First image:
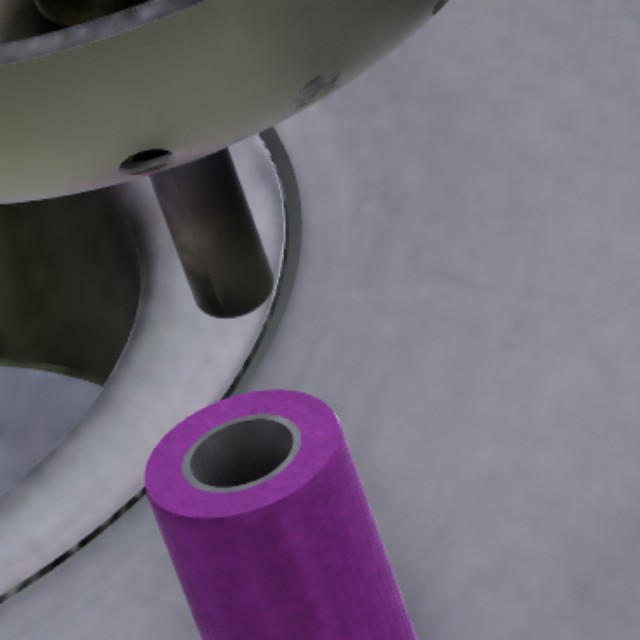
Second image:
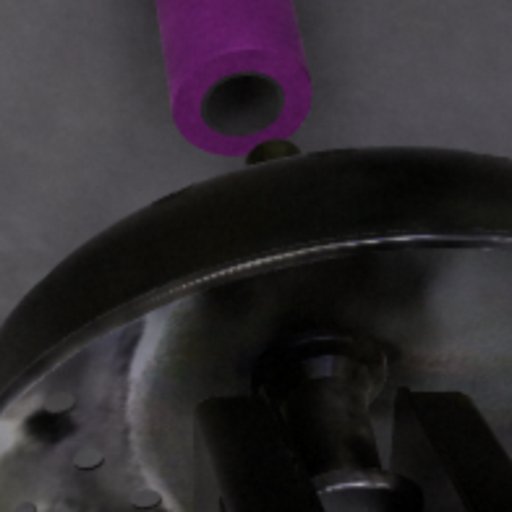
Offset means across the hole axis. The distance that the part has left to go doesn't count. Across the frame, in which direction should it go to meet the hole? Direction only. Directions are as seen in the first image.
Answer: left
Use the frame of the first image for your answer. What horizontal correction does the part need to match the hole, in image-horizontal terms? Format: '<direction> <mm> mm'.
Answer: left 4.1 mm
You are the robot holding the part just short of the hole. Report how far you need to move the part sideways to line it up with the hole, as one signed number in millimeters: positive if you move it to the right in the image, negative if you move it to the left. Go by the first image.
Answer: -4.1 mm
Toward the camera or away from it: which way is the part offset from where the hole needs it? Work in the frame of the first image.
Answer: Away
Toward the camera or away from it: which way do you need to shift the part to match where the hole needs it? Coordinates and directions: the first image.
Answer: Toward
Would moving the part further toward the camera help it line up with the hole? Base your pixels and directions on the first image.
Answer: Yes
